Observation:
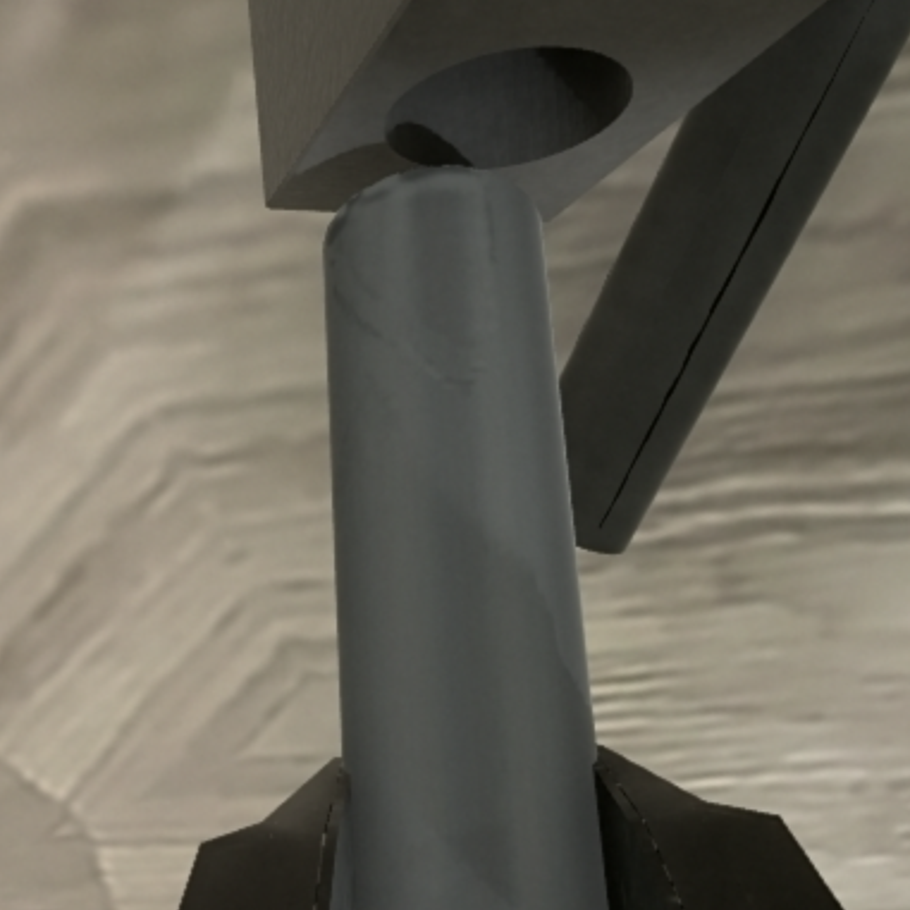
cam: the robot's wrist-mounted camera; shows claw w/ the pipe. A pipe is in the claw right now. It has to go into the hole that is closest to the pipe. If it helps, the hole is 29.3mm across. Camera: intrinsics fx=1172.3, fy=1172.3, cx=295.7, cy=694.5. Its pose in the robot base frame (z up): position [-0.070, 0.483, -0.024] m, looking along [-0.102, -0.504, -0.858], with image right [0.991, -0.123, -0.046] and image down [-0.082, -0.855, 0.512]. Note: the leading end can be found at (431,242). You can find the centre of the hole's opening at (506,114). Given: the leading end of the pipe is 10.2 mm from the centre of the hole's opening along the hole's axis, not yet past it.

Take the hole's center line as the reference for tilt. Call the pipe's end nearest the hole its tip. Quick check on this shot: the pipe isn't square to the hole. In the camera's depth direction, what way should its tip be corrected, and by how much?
Toward the camera, 18°

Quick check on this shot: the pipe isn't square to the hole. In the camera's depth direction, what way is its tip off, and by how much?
Away from the camera, 18°

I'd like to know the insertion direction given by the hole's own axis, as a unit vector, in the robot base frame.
[0.00, 0.86, -0.50]

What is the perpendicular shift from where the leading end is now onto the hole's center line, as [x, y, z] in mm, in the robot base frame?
[9.6, 5.2, 9.0]

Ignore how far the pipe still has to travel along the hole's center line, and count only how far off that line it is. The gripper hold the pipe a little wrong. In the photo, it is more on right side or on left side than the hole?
Left side

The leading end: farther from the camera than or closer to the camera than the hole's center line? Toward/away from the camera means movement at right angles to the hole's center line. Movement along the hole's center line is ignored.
Farther

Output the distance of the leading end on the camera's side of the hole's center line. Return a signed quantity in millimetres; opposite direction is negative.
-9.6

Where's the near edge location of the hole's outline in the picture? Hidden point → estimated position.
(505,50)

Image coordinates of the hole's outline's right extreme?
(632,93)

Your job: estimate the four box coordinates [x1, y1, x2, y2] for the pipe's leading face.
[322, 163, 541, 308]

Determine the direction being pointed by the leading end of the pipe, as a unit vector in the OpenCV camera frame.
[-0.03, -0.95, 0.30]

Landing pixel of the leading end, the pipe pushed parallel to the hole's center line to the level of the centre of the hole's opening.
(424,163)

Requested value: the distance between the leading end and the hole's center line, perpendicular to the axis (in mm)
14.2
